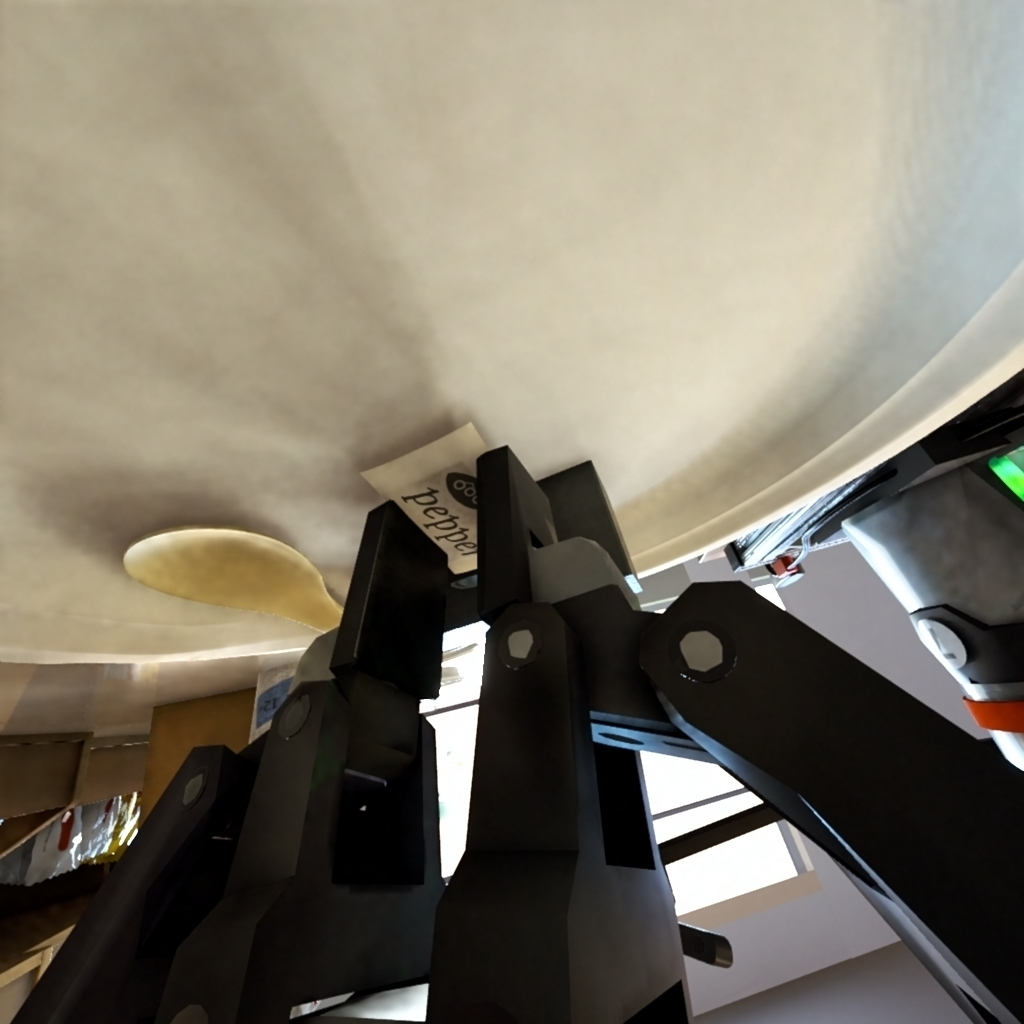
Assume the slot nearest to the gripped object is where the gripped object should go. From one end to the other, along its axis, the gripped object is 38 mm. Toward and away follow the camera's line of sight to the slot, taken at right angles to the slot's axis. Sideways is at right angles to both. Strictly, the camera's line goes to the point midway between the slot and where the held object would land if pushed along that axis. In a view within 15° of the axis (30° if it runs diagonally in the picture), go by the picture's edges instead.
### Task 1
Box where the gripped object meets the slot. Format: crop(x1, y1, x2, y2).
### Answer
crop(340, 390, 620, 670)
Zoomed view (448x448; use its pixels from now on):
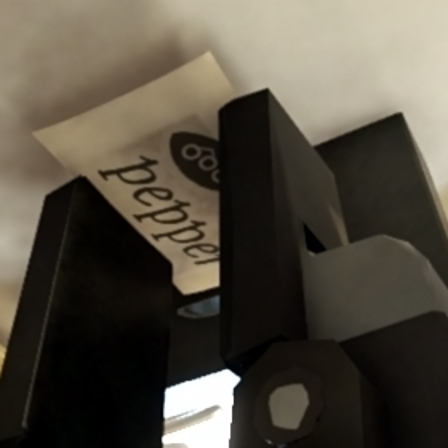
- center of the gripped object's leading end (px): (255, 271)
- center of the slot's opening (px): (253, 292)
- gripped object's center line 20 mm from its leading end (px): (190, 191)
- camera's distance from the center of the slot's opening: 11.3 cm
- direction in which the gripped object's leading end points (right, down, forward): [0.44, 0.64, 0.63]
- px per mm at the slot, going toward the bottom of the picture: 5.9
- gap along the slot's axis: 8.1 mm
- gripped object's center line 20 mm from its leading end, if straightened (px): (195, 239)
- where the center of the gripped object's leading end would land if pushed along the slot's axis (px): (273, 281)
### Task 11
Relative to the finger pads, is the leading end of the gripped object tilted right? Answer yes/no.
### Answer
no
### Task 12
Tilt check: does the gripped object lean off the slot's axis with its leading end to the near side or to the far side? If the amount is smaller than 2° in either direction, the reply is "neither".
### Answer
near side
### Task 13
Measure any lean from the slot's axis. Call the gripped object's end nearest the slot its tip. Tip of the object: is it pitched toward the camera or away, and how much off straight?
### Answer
Toward, 17°
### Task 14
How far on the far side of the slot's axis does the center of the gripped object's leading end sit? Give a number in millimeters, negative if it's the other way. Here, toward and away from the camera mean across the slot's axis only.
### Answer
-2.6
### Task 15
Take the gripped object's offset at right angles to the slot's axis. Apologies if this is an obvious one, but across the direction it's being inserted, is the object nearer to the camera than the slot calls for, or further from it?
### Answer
nearer
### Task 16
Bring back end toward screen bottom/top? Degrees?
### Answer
Toward screen bottom, 17°
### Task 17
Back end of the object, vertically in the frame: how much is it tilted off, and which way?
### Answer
17°, up
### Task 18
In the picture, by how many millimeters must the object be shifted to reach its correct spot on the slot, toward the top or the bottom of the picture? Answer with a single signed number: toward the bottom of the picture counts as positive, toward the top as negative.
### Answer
+3.2 mm
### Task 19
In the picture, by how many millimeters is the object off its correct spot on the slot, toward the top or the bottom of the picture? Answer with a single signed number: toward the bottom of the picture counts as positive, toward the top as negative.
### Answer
-3.2 mm
